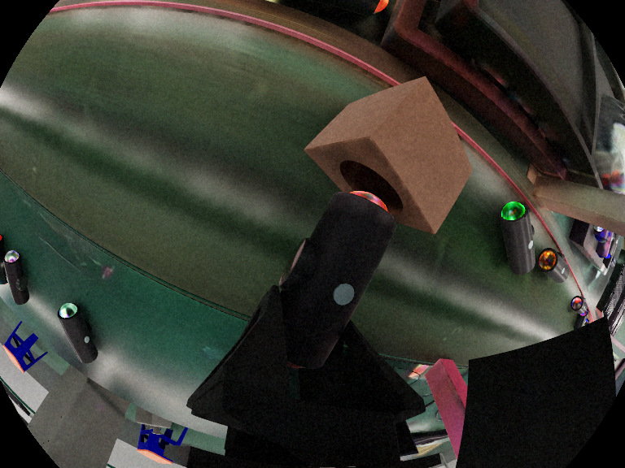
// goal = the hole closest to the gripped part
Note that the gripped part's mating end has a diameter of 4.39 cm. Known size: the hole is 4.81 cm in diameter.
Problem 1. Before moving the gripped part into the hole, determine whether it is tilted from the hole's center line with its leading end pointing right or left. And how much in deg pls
12° left
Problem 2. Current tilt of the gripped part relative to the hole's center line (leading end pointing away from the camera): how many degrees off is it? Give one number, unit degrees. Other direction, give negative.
1
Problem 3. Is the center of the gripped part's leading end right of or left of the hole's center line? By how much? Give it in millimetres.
3.8 mm right
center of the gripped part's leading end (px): (371, 196)
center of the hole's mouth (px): (370, 188)
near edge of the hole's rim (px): (380, 175)
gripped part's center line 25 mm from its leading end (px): (354, 231)
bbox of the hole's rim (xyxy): [339, 160, 403, 214]
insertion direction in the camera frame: [0.64, -0.77, 0.07]
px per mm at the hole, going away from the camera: 0.6
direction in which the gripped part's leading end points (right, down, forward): [0.47, -0.88, 0.10]
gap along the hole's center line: 2.2 mm
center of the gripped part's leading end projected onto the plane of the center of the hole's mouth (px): (373, 193)
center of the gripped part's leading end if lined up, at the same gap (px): (368, 191)
